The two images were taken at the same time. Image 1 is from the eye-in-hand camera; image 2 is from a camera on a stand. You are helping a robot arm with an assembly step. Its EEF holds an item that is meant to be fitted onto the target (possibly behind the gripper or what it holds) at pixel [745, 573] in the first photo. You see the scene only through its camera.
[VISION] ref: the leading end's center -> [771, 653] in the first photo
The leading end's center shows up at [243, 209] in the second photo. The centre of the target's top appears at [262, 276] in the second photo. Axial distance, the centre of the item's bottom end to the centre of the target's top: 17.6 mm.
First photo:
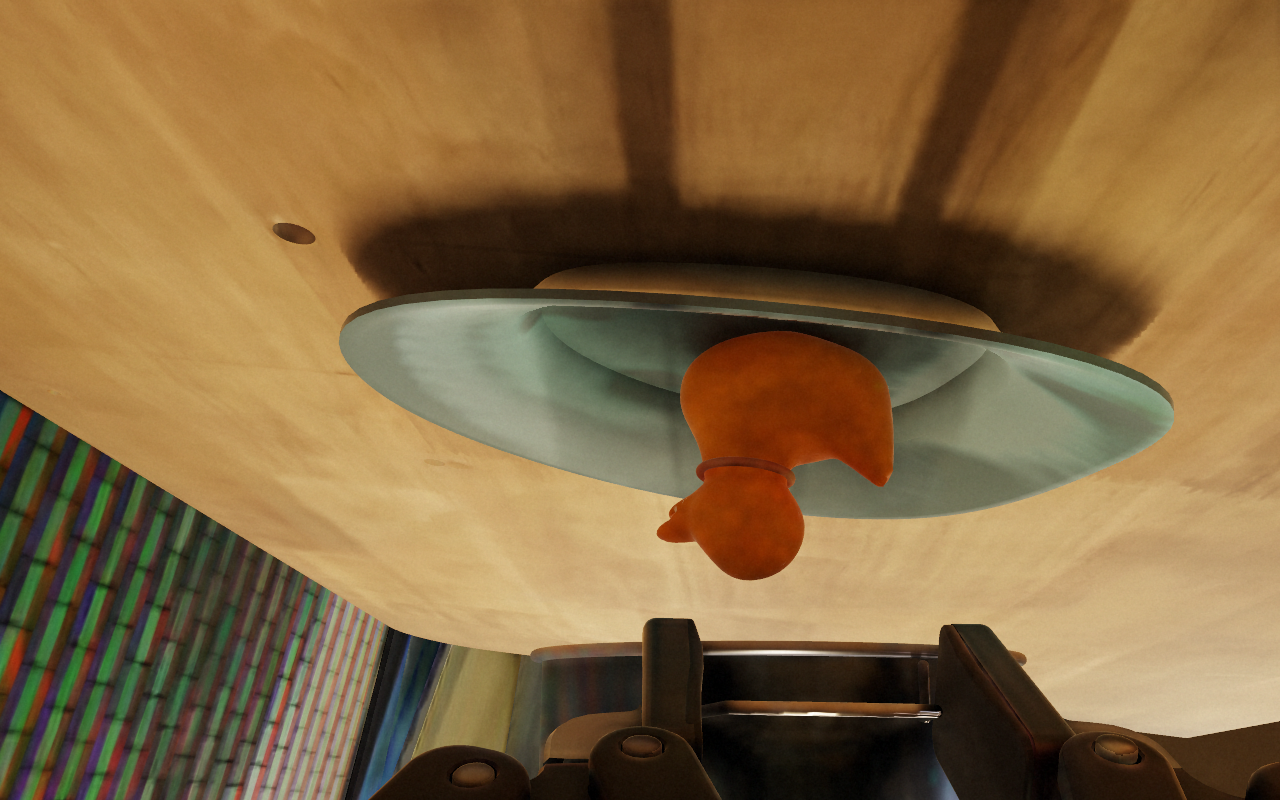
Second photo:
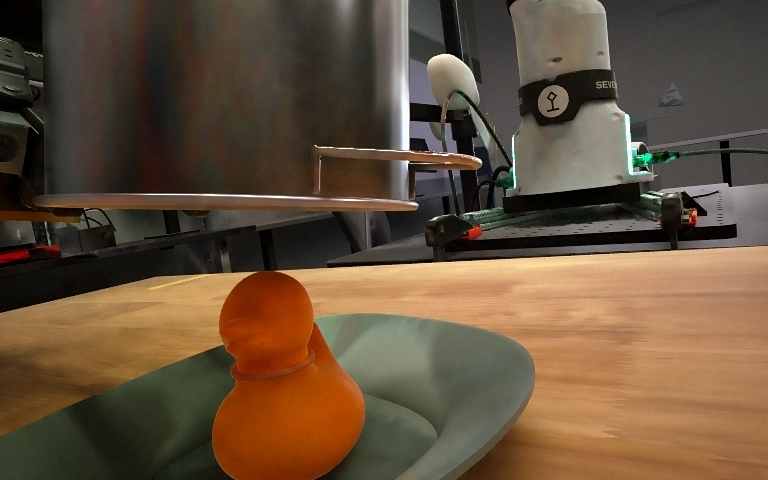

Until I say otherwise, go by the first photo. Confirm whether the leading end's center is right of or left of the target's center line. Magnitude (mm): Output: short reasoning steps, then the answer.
Leading end at [771, 653], target at [745, 573]
Gap along the axis ≈ 17.6 mm
Pushed straight on, it lands at [779, 566]
Its miss has a component of 32.7 px right
Scale that way ≈ 4.81 px/mm
Offset = 32.7 / 4.81 = 6.8 mm
So: 6.8 mm right
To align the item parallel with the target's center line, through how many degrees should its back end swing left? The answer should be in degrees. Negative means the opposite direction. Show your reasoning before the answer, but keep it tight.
Leading end at [771, 653]
20 mm back along its center line: [774, 759]
If it were straight, that would be at [762, 758]
The difference has a component of 11.5 px right
At about 5.23 px/mm, that's 11.5 / 5.23 = 2.2 mm
Its back end leans asin(2.2 / 20) = 6° that way, so its leading end points left
So: +6
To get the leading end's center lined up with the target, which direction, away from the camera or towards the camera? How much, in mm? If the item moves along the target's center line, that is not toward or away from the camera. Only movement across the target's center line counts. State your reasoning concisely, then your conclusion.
The first photo: leading end at [771, 653], target at [745, 573]
The second photo: leading end at [243, 209], target at [262, 276]
Let g be the gap along the axis, d the offset away from the first photo's camera, and s the offset to the right in the first photo
s ≈ 6.8 mm
In the first photo it looks 15.1 mm out along the axis: 0.98 g + 0.22 d = 15.1
In the second photo it looks -2.2 mm across the axis (right is positive): 0.71 d + 0.7 s = -2.2
Solving: g = 17.6 mm, d = -9.8 mm
So: 9.8 mm away
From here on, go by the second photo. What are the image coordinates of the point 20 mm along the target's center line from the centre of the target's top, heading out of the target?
[249, 198]
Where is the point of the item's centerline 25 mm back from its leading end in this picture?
[242, 118]
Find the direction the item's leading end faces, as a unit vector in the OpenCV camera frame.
[0.00, 1.00, 0.04]
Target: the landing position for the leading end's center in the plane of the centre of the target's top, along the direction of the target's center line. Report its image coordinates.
[253, 272]
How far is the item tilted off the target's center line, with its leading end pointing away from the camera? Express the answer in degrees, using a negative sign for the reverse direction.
-1
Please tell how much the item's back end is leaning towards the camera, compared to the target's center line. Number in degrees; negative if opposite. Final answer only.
-1
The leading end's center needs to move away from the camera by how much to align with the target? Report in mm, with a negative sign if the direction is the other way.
-11.6
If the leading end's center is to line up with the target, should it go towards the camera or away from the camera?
towards
